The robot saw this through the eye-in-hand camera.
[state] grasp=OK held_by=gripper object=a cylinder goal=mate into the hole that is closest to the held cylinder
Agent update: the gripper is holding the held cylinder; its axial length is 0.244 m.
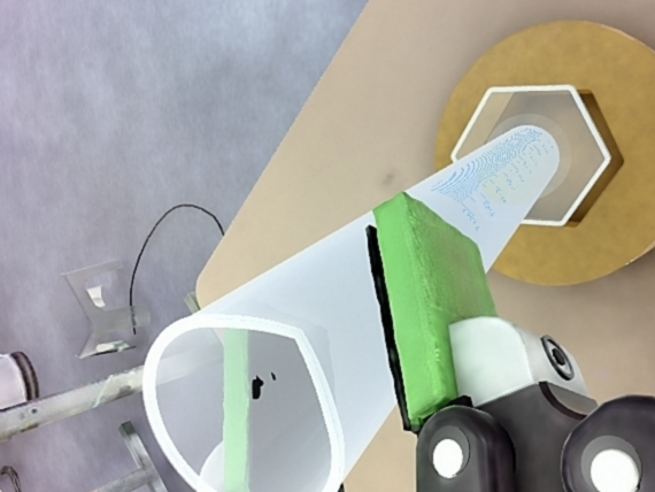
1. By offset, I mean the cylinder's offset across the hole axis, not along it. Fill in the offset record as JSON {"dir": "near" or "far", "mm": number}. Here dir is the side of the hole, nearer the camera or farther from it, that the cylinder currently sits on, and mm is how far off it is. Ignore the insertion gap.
{"dir": "far", "mm": 1}

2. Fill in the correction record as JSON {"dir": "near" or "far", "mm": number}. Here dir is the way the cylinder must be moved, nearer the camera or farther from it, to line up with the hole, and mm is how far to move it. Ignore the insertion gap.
{"dir": "near", "mm": 1}

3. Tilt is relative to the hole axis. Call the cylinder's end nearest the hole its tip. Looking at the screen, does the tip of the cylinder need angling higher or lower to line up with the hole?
Lower

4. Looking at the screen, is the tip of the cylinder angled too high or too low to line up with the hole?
Too high

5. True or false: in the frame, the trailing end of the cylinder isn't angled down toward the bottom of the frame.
False

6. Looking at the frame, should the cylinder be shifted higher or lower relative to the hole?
Lower

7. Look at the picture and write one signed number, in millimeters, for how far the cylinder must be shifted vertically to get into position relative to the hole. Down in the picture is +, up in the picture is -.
+1 mm

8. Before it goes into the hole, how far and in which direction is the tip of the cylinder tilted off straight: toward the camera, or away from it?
13° away from the camera
